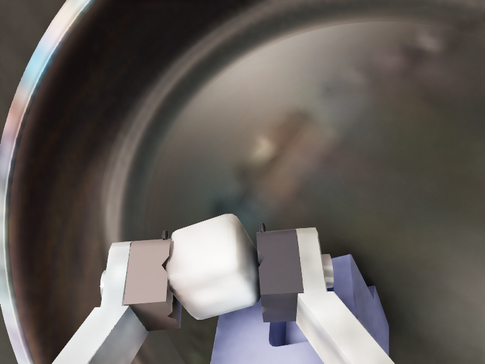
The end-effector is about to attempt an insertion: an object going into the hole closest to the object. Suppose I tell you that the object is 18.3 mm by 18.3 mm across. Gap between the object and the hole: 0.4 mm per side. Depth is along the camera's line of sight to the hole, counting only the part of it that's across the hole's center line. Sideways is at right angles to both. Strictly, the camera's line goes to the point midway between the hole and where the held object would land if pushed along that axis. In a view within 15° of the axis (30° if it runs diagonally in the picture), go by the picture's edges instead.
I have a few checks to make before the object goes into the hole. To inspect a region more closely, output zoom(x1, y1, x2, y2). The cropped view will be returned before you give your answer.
zoom(170, 144, 390, 364)
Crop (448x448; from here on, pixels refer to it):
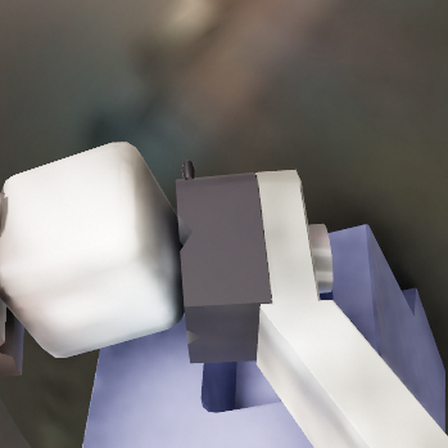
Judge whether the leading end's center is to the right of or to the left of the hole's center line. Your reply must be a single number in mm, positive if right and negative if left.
-12
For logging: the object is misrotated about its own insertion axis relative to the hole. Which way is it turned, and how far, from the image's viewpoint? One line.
counterclockwise 7 degrees
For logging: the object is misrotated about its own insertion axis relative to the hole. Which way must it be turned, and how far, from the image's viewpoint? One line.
clockwise 7 degrees
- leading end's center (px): (122, 293)
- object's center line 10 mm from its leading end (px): (88, 244)
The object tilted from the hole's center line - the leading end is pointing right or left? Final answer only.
left
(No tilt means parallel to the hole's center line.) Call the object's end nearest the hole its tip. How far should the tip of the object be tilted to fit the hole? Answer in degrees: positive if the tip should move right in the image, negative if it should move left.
+2°
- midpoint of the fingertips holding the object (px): (96, 205)
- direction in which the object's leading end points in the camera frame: [0.39, 0.71, 0.58]
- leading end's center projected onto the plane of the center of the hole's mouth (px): (189, 381)
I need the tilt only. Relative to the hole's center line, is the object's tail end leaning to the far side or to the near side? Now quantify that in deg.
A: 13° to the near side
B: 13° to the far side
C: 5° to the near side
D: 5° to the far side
C
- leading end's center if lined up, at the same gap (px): (207, 249)
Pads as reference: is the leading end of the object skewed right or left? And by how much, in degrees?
19° right
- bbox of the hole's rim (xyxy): [199, 272, 337, 416]
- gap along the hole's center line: 20 mm
